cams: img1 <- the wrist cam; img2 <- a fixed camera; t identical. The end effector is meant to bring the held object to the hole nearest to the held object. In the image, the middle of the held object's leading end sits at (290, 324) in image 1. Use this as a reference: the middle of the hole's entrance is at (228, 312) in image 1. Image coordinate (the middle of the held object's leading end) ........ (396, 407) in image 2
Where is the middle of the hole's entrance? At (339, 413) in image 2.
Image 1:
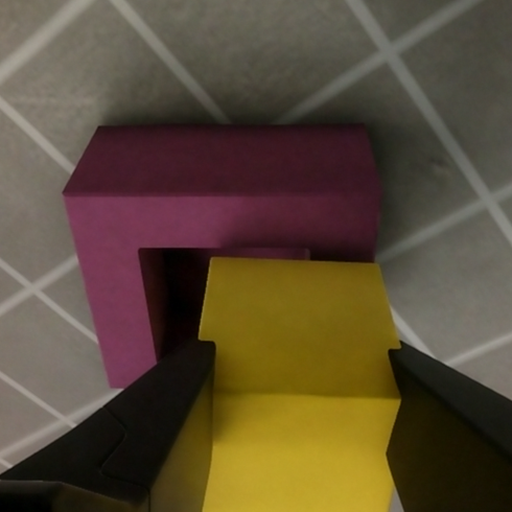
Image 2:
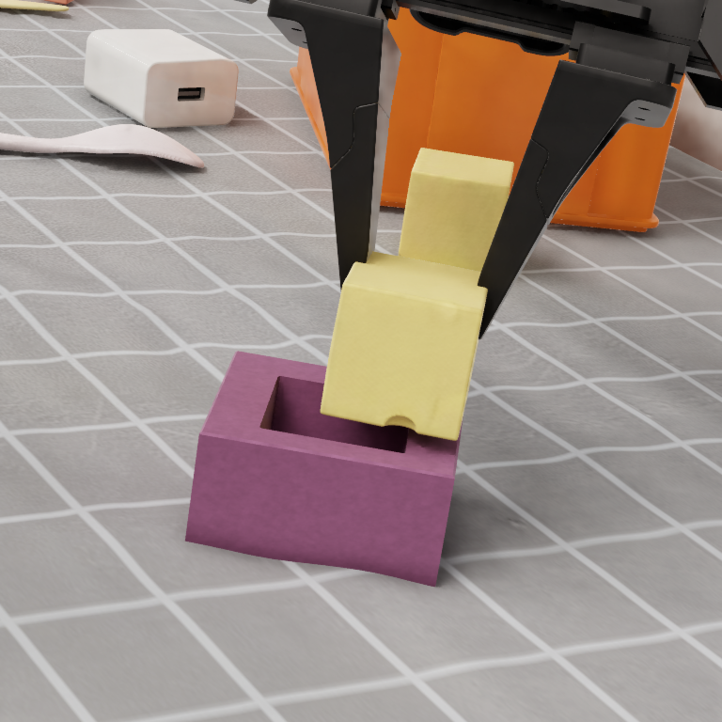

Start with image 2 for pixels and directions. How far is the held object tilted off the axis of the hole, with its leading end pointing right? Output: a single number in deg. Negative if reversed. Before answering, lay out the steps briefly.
Leading end at (396, 407)
30 mm back along its center line: (416, 294)
If it were straight, that would be at (414, 296)
The difference has a component of 1.3 px right
At about 4.04 px/mm, that's 1.3 / 4.04 = 0.3 mm
Its back end leans asin(0.3 / 30) = 1° that way, so its leading end points left
Final answer: -1
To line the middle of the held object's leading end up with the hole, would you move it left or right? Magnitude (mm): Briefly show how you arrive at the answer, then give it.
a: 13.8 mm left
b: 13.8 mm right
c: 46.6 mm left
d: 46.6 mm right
Leading end at (396, 407), hole at (339, 413)
Gap along the axis ≈ 3.9 mm
Pushed straight in, it lands at (393, 421)
Its miss has a component of 54.8 px right
Scale that way ≈ 3.96 px/mm
Offset = 54.8 / 3.96 = 13.8 mm
Final answer: a
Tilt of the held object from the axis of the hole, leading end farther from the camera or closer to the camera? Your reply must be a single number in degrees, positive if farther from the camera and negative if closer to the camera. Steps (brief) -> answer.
Leading end at (396, 407)
30 mm back along its center line: (416, 294)
If it were straight, that would be at (414, 296)
The difference has a component of 2.6 px farther from the camera
At about 1.3 px/mm, that's 2.6 / 1.3 = 2.0 mm
Its back end leans asin(2.0 / 30) = 4° that way, so its leading end points closer to the camera
Final answer: -4
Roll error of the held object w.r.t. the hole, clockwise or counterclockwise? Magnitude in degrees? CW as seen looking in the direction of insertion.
Clockwise, 3 deg
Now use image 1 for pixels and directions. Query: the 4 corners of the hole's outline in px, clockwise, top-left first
(136, 247), (312, 248), (307, 369), (157, 367)
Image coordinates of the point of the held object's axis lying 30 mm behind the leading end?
(295, 440)
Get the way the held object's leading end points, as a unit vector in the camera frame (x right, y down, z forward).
[0.04, -0.51, 0.86]
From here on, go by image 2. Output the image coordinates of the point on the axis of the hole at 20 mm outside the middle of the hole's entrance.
(351, 339)
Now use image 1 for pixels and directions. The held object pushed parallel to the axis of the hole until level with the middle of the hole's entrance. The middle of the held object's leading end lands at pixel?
(290, 311)
